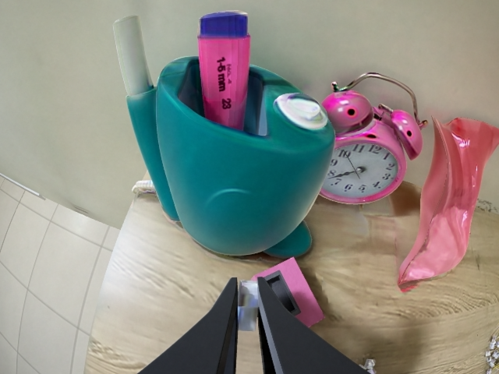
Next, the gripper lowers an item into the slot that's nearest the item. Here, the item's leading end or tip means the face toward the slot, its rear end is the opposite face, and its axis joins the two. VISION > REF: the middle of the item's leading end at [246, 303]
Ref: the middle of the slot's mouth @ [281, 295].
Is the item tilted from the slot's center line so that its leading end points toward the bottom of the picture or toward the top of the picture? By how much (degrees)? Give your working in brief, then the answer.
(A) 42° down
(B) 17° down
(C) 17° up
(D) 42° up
Leading end at [246, 303]
10 mm back along its center line: [249, 310]
If it were straight, that would be at [247, 304]
The difference has a component of 5.9 px toward the bottom of the picture
At about 2.02 px/mm, that's 5.9 / 2.02 = 2.9 mm
Its rear end leans asin(2.9 / 10) = 17° that way, so its leading end points toward the top of the picture
Answer: C
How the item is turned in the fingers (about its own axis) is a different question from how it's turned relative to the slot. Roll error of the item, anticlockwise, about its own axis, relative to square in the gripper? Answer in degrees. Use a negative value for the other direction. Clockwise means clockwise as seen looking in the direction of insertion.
-8
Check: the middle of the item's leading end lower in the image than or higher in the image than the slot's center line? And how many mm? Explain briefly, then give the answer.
Leading end at [246, 303], slot at [281, 295]
Gap along the axis ≈ 27.0 mm
Pushed straight in, it lands at [243, 303]
Its miss has a component of 6.4 px toward the bottom of the picture
Scale that way ≈ 1.5 px/mm
Offset = 6.4 / 1.5 = 4.3 mm
Answer: 4.3 mm lower
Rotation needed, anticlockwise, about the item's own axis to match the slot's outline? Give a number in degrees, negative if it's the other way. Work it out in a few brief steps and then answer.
Across its leading end, its midline runs from [236, 303] to [255, 304]
Matched to the slot, that would run from [237, 307] to [255, 300]
So it's rolled about 30° clockwise
Answer: 30
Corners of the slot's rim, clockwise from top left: [264, 281], [279, 274], [297, 309], [282, 317]
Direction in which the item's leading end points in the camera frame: [-0.16, 0.22, 0.96]
